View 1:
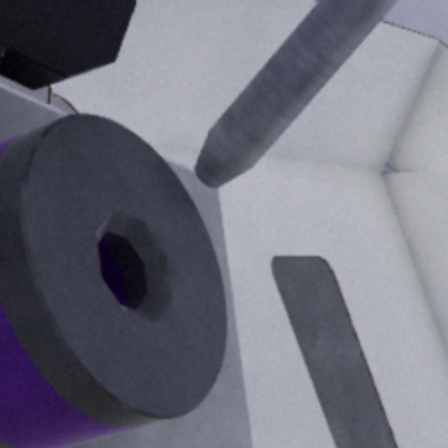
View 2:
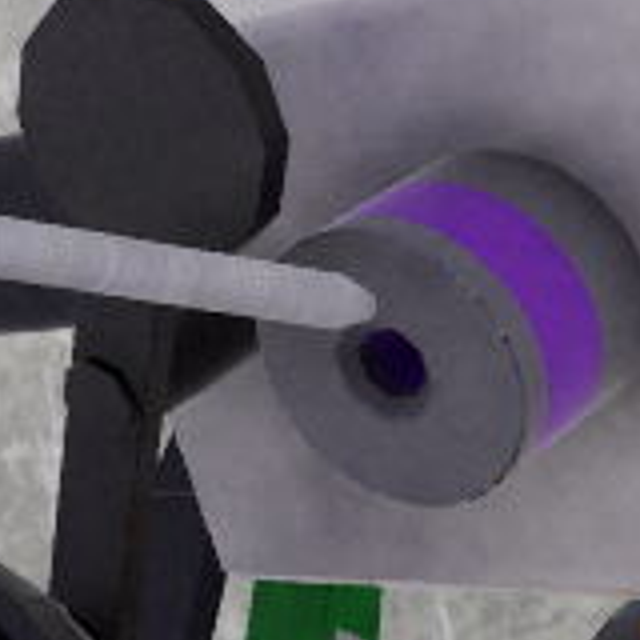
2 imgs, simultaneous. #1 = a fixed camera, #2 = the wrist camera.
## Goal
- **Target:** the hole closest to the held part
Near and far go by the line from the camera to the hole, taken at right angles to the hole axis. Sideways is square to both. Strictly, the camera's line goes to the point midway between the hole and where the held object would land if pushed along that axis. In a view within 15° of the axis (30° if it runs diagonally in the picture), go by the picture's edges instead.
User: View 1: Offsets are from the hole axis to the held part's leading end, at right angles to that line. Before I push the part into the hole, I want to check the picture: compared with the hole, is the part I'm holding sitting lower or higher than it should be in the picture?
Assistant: higher

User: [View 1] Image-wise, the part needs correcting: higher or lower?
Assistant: Lower

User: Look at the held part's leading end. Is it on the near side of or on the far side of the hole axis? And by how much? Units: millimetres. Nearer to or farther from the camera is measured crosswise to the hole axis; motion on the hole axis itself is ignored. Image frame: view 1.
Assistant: far side, 8 mm

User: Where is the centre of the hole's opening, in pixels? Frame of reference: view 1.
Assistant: x=135, y=266

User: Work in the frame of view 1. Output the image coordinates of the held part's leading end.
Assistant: x=204, y=179

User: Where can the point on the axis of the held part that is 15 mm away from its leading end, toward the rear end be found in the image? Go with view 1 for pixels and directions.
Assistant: x=307, y=59

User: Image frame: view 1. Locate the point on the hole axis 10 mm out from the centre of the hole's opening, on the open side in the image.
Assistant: x=227, y=237

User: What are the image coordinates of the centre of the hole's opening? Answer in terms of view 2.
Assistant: x=383, y=369

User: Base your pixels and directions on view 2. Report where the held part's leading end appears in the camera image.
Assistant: x=366, y=306

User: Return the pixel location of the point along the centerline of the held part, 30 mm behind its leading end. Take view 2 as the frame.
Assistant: x=110, y=264

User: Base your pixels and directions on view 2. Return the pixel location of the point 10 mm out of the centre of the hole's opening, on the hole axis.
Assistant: x=322, y=410

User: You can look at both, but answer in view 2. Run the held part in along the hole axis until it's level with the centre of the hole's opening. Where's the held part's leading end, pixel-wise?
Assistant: x=398, y=285

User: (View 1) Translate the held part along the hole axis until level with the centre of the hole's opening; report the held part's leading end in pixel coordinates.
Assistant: x=157, y=195
